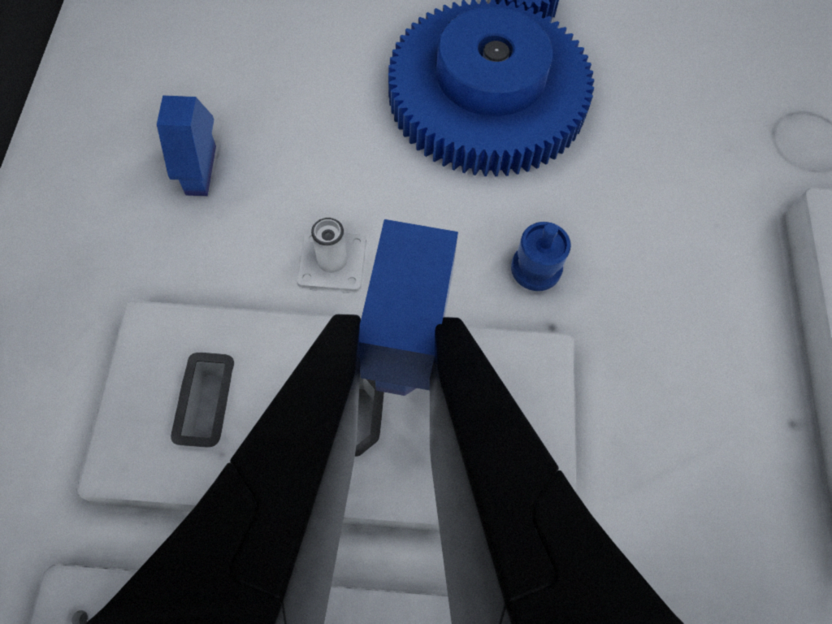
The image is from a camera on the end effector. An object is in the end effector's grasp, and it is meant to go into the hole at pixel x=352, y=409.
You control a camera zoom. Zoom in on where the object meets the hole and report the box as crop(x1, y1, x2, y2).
crop(260, 210, 580, 530)
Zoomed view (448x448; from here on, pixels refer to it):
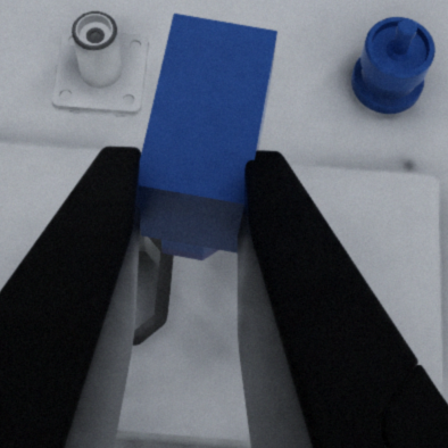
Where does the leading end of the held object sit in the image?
[205, 195]
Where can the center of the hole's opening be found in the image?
[129, 279]
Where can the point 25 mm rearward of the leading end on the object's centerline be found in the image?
[208, 114]
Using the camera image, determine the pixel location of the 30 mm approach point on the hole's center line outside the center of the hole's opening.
[119, 219]
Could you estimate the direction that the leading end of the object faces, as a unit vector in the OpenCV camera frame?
[-0.03, 0.40, 0.92]
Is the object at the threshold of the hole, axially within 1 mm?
No
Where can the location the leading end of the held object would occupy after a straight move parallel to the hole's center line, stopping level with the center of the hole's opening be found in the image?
[201, 296]
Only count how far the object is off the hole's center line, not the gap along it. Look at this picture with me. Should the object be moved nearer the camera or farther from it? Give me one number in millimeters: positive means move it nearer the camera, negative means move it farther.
-4 mm
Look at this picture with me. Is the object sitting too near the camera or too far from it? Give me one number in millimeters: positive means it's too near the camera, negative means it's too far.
+4 mm
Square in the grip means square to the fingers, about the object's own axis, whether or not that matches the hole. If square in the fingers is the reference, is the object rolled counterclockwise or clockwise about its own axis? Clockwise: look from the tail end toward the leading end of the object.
Clockwise
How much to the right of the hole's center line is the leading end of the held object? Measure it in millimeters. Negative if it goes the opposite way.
12
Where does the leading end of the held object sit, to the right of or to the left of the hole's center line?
Right
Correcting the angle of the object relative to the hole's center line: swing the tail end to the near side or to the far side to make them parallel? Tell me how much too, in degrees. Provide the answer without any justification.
Far side, 1°
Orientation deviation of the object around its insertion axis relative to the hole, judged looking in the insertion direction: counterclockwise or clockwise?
clockwise
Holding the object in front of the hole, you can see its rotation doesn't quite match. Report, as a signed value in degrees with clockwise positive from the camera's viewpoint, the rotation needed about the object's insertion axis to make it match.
-8 degrees
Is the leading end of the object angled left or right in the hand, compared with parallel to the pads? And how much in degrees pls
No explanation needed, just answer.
Right, 1°
